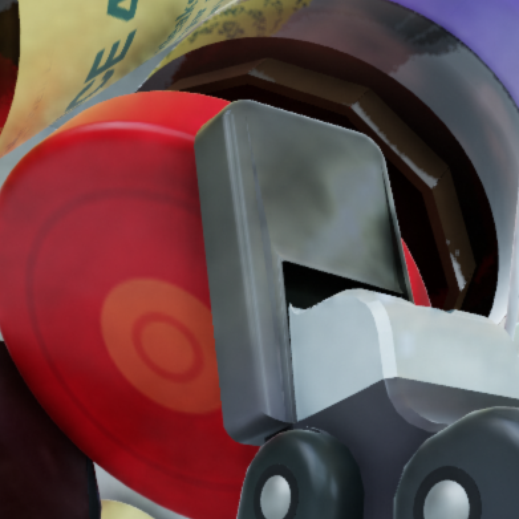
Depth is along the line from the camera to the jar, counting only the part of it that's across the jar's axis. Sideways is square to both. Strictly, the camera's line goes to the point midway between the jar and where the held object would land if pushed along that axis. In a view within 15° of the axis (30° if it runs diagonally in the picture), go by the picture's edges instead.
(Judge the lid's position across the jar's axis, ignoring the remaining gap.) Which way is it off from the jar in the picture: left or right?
Left
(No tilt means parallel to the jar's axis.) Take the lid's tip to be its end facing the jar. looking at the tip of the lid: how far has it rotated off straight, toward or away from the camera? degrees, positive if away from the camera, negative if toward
-4°
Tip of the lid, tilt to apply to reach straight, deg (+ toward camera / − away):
-4°
